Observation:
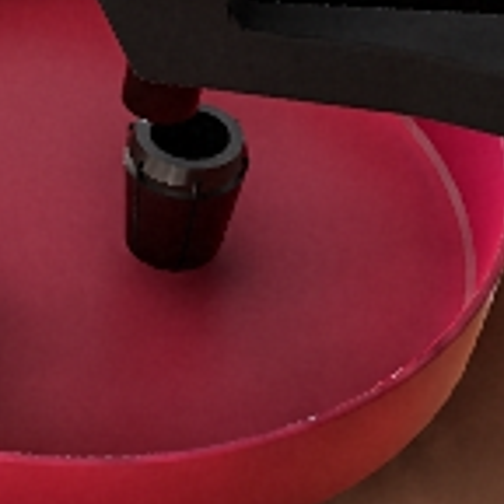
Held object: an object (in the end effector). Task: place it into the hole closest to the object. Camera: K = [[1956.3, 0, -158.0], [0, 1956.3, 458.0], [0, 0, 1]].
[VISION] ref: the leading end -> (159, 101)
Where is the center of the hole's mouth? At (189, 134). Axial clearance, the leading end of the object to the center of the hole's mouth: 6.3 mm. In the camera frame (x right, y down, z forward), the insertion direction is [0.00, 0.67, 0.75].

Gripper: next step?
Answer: Swing the object's upper end 3 degrees left, pivoting on its leading end. Move the object 4.4 mm right and 2.5 mm away from the camera. Then slide it straight in.
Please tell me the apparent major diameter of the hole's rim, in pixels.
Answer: 81
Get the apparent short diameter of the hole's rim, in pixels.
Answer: 51
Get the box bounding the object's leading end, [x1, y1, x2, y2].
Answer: [120, 77, 197, 126]
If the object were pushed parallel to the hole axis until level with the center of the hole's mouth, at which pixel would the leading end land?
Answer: (153, 141)
